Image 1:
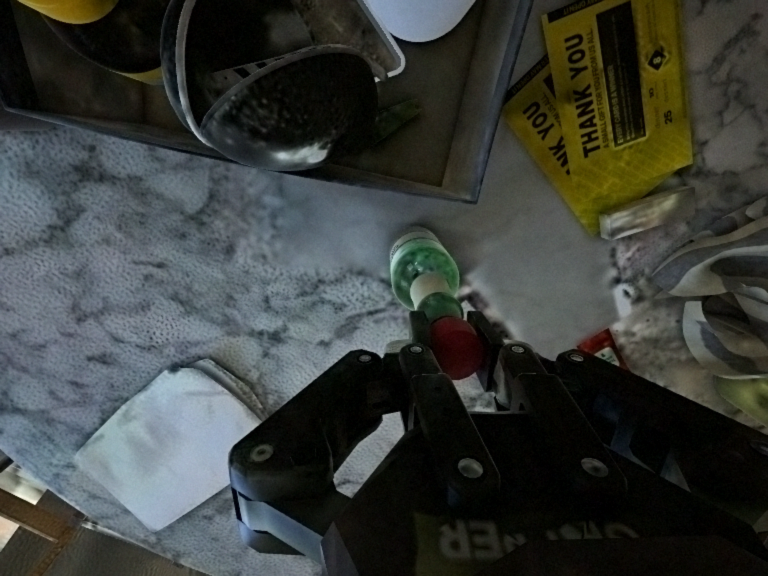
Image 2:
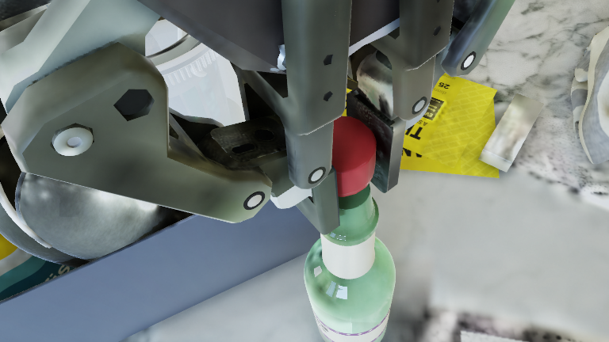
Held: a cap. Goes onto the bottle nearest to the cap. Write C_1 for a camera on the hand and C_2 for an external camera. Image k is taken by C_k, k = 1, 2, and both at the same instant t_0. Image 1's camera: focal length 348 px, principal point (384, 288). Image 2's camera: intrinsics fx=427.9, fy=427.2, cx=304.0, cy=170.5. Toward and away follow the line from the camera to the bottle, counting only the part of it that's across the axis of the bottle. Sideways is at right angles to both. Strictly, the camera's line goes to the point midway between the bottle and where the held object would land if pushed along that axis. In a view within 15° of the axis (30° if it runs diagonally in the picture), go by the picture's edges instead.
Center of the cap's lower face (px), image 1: (449, 339)
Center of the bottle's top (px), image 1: (446, 332)
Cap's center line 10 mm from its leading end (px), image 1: (454, 350)
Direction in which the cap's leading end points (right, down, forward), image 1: [0.00, -0.32, 0.95]
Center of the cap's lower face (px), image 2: (341, 168)
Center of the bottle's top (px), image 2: (346, 188)
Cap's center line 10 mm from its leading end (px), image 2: (339, 151)
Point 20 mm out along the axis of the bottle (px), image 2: (344, 156)
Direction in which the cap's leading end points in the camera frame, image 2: [0.12, 0.57, 0.82]
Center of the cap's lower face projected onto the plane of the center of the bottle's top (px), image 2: (342, 186)
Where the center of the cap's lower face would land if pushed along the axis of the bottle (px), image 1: (445, 328)
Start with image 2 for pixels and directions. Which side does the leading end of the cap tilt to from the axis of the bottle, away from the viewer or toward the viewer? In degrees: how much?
0 degrees
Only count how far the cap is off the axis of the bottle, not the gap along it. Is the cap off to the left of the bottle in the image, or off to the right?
It's off to the left.
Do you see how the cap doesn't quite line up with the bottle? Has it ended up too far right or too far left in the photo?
It's ended up too far left.
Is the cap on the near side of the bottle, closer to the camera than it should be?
No
